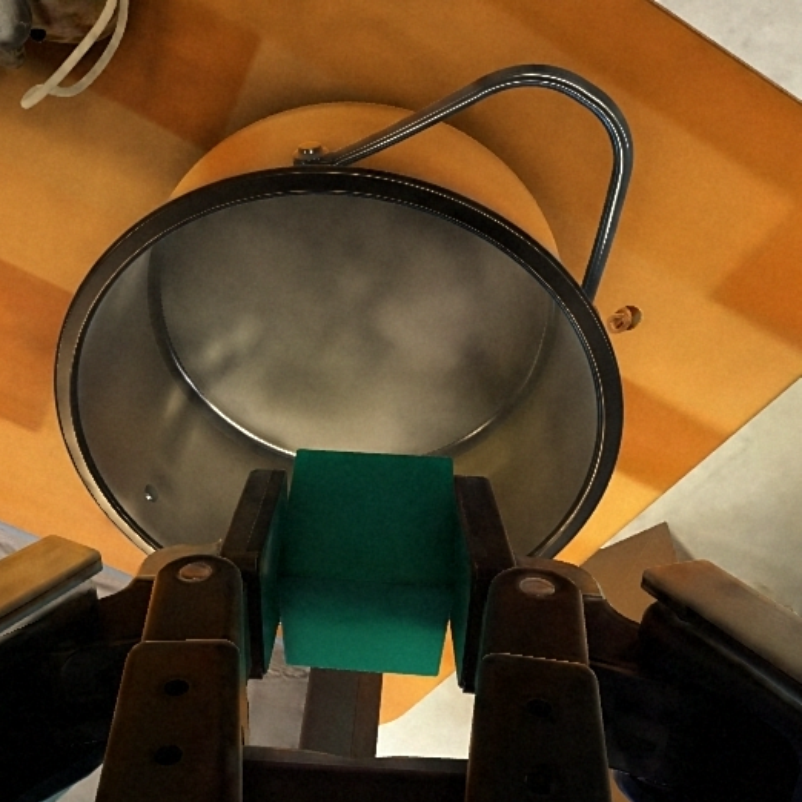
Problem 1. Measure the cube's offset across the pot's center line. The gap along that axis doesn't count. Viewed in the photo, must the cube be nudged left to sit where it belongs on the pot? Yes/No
Yes
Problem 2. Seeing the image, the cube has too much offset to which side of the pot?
The right
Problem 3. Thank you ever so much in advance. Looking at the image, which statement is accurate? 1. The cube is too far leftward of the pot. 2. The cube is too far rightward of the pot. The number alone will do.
2
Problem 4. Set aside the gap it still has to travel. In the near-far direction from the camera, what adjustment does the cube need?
Move it farther from the camera.
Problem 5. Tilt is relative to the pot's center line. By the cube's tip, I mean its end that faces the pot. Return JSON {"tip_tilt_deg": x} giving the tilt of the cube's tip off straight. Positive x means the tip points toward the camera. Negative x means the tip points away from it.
{"tip_tilt_deg": 6}
